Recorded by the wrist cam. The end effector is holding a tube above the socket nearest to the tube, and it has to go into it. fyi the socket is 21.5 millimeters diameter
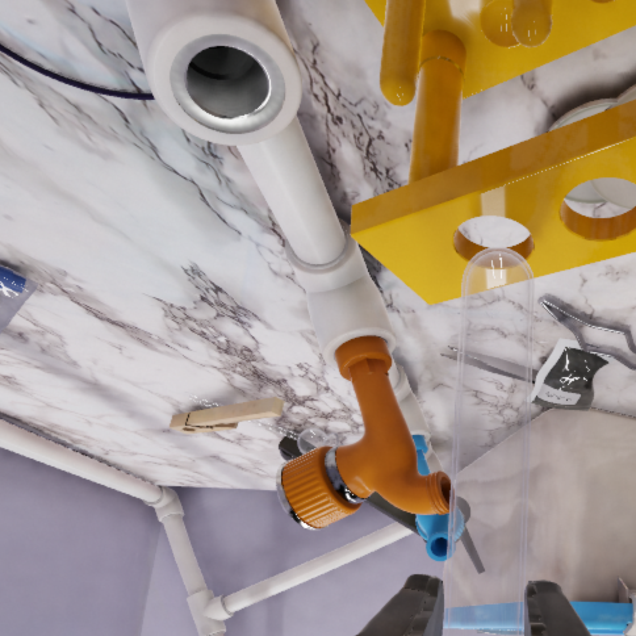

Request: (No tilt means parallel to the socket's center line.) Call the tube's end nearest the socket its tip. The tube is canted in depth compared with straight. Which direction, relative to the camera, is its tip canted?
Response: Toward the camera
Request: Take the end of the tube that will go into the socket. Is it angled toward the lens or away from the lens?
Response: Toward the lens
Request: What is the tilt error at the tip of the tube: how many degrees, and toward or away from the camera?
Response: 4° toward the camera
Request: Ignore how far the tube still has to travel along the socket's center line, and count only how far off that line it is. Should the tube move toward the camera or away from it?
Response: away
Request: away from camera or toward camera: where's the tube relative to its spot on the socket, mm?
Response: toward camera, 2.9 mm
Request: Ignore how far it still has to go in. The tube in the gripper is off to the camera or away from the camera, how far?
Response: To the camera, 2.9 mm.
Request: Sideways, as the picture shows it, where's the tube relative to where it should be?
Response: Too far right
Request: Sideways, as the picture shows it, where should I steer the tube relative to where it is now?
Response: Further left
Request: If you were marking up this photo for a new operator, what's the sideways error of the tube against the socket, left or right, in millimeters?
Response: Right, 1.8 mm
